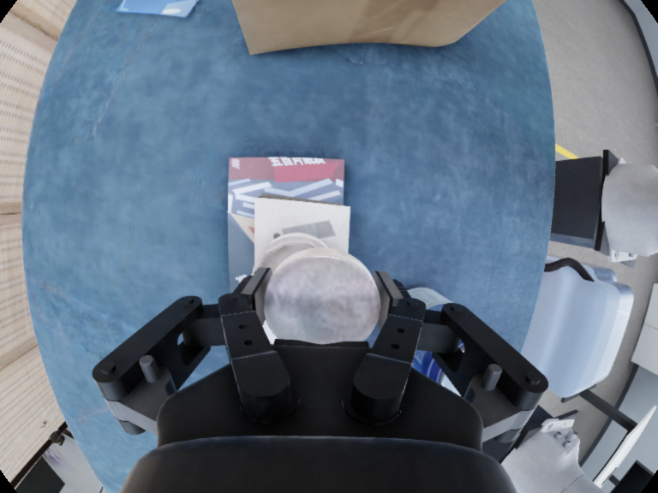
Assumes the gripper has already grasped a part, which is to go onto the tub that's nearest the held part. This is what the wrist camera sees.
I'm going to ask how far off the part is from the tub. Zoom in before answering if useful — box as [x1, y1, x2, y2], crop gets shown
[210, 200, 430, 420]
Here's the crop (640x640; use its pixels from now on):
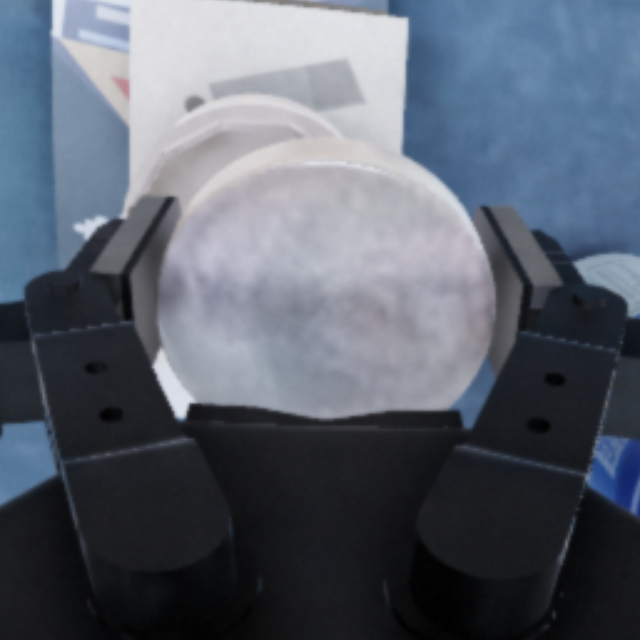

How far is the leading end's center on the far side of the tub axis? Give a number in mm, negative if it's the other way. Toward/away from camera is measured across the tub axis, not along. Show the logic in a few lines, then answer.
Leading end at (325, 289), tub at (250, 248)
Gap along the axis ≈ 18.5 mm
Pushed straight on, it lands at (318, 259)
Its miss has a component of 17.7 px further from the camera
Scale that way ≈ 4.7 px/mm
Offset = 17.7 / 4.7 = 3.8 mm
So: 3.8

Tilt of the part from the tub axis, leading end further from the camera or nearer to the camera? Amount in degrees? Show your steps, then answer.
If it were straight, the part would be seen about 20° from end-on
It's seen about 27° from end-on
Its back end leans 27 - 20 = 7° further from the camera, so its leading end points nearer to the camera
So: Nearer, 7°
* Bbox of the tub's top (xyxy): [126, 122, 376, 363]
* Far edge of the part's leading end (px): (338, 417)
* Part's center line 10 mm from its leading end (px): (324, 315)
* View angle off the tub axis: 16°
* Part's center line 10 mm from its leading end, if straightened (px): (329, 308)
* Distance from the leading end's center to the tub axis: 13.9 mm
